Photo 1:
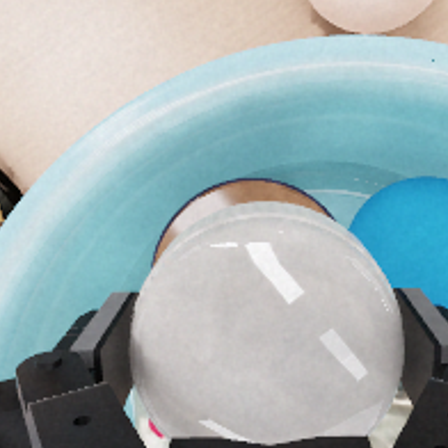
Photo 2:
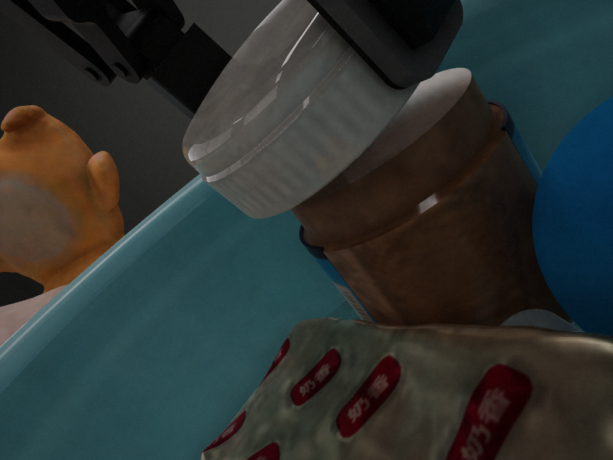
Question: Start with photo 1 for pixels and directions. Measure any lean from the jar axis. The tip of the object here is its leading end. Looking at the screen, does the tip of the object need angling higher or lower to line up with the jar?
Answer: Lower
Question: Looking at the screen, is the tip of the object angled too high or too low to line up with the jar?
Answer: Too high
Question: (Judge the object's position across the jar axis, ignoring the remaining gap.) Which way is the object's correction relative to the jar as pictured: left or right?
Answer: Left
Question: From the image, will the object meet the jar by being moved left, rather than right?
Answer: Yes
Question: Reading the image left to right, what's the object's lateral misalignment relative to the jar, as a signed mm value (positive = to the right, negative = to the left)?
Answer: +4 mm
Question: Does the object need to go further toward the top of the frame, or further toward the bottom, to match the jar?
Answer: Further toward the top
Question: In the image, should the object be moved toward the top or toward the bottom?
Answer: Top
